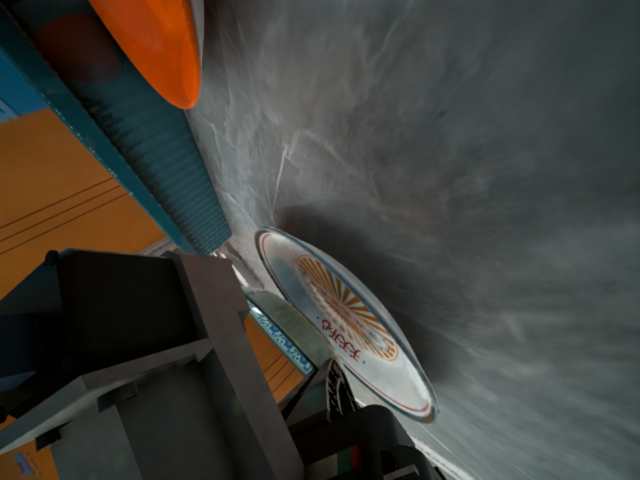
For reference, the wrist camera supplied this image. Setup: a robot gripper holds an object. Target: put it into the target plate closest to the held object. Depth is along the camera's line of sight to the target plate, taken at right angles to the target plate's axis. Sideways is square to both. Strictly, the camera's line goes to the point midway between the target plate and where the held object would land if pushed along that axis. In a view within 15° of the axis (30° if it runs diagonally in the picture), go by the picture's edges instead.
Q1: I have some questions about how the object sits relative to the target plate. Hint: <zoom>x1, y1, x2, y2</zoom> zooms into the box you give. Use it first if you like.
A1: <zoom>190, 150, 520, 480</zoom>
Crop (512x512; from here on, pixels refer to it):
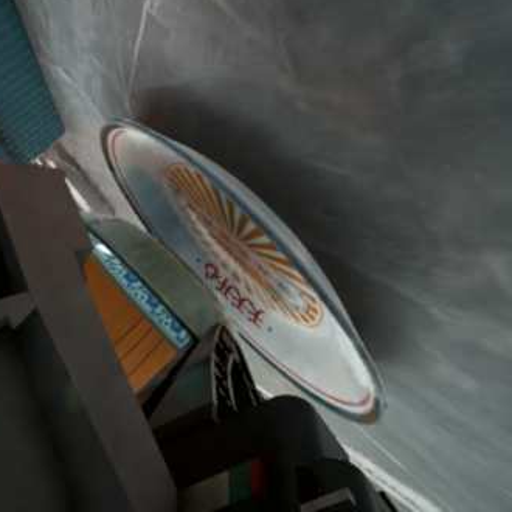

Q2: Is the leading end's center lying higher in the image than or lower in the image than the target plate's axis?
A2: higher

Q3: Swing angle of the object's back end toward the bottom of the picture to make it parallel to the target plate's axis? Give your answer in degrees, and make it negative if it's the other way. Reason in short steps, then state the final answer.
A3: Leading end at (180,277)
20 mm back along its center line: (155,305)
If it were straight, that would be at (153,303)
The difference has a component of 2.1 px toward the bottom of the picture
At about 1.86 px/mm, that's 2.1 / 1.86 = 1.1 mm
Its back end leans asin(1.1 / 20) = 3° that way, so its leading end points toward the top of the picture
Final answer: -3

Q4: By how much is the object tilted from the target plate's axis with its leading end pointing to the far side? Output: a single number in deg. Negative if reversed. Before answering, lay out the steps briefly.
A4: If it were straight, the object would be seen about 82° from end-on
It's seen about 80° from end-on
Its back end leans 82 - 80 = 2° to the near side, so its leading end points to the far side
Final answer: 2

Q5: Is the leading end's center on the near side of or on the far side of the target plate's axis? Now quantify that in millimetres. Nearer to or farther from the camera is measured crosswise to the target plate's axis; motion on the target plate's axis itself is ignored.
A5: Hard to tell from this view: somewhere between 23.0 mm to the far side and 39.0 mm to the far side. A closer look or another angle would help.
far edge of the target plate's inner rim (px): (190,284)
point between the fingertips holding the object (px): (219,339)
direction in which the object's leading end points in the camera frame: [0.67, -0.60, 0.45]
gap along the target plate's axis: 9.6 mm
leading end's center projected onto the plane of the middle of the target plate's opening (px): (192,265)
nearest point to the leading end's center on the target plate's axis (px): (196,281)
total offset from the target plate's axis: 33.9 mm
